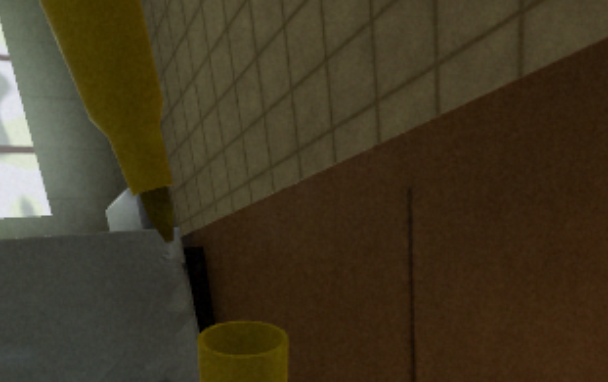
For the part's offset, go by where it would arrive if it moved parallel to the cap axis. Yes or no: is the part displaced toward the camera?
No

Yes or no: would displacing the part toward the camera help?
Yes

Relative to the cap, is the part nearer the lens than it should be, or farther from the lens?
Farther

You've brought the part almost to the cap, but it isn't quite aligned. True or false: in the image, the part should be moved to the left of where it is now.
False

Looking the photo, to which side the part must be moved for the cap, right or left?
Right

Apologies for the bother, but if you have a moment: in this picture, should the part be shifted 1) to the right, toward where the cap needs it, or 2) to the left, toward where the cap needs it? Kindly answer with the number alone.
1

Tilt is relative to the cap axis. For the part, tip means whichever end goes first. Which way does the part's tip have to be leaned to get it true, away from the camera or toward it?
Away

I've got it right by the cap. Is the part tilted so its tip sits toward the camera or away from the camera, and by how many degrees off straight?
Tip toward the camera, 5°

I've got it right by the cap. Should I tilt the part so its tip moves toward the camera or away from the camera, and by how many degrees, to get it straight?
Tip away from the camera, 5°

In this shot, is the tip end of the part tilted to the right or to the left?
It's tilted to the right.
